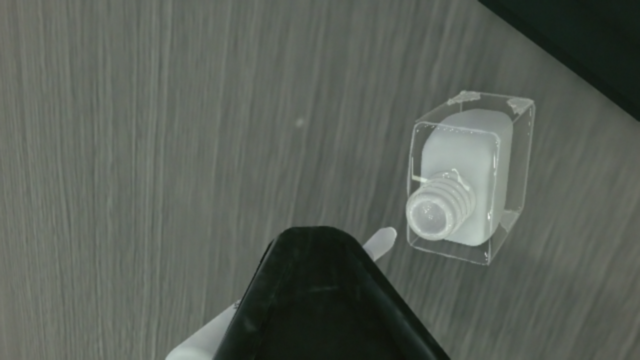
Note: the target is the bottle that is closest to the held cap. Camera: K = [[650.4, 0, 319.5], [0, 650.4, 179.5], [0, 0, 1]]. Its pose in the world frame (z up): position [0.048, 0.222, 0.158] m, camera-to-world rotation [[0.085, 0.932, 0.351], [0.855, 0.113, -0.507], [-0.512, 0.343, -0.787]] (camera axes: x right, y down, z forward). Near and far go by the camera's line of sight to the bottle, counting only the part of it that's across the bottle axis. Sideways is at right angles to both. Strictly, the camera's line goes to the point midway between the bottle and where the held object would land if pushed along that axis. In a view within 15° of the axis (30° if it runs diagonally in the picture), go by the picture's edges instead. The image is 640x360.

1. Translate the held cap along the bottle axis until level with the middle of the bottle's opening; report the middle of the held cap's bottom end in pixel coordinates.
(406, 219)

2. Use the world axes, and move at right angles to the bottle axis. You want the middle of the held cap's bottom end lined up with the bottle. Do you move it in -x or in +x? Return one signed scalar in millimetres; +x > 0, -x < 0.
-0.9

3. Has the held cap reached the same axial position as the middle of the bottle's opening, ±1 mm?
No

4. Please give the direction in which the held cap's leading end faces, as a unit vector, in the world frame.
[0.02, 0.01, -1.00]

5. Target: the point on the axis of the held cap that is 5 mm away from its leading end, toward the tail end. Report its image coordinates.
(381, 242)

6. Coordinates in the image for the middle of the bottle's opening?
(428, 218)

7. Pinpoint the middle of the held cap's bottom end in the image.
(392, 232)

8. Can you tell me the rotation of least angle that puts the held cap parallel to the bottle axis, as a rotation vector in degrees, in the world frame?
[0, 1, 0]

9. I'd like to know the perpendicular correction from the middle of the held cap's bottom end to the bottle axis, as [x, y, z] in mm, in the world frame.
[-0.9, 5.0, 0.0]

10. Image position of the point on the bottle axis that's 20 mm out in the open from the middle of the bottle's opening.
(386, 261)

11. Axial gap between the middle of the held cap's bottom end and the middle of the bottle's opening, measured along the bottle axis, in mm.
7.0 mm

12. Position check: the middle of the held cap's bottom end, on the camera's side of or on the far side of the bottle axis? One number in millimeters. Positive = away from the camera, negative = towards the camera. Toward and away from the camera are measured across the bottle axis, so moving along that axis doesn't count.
4.0

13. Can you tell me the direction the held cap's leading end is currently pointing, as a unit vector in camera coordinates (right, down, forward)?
[0.52, -0.32, 0.79]
